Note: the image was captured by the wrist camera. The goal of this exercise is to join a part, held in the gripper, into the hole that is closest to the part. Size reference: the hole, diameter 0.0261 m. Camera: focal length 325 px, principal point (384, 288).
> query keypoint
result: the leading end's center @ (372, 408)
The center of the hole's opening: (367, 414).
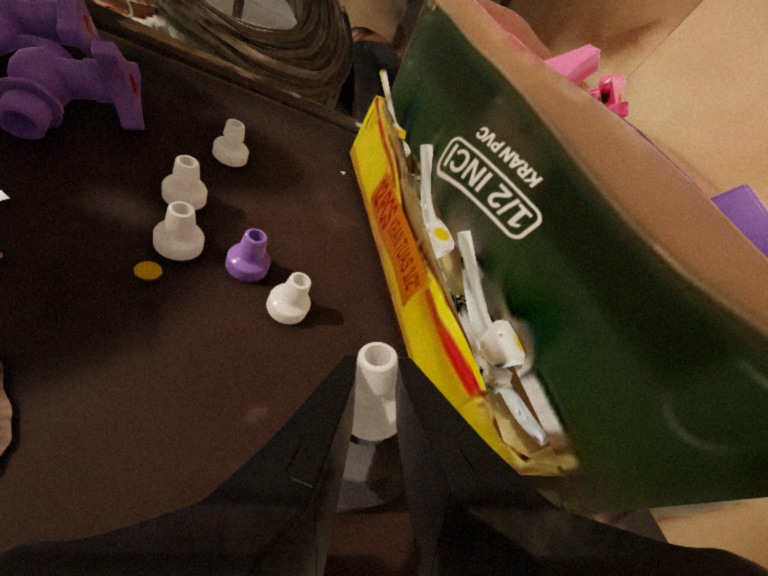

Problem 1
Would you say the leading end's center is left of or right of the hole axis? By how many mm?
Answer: 2.1 mm right

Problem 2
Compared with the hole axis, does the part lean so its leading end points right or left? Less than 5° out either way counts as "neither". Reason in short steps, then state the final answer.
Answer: Leading end at (372, 408)
20 mm back along its center line: (376, 372)
If it were straight, that would be at (376, 374)
The difference has a component of 0.0 px left
At about 3.12 px/mm, that's 0.0 / 3.12 = 0.0 mm
Its back end leans asin(0.0 / 20) = 0° that way
Answer: neither

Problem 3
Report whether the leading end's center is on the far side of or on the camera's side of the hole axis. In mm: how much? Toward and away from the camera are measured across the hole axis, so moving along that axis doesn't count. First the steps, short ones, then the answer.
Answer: Leading end at (372, 408), hole at (367, 414)
Gap along the axis ≈ 19.6 mm
Pushed straight in, it lands at (370, 435)
Its miss has a component of 20.9 px towards the camera
Scale that way ≈ 2.35 px/mm
Offset = 20.9 / 2.35 = 8.9 mm
Answer: 8.9 mm to the camera's side
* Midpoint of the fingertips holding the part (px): (372, 369)
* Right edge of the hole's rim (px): (398, 416)
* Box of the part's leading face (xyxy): [338, 379, 406, 441]
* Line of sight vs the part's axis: 33°
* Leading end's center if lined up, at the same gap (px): (369, 386)
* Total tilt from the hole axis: 2°
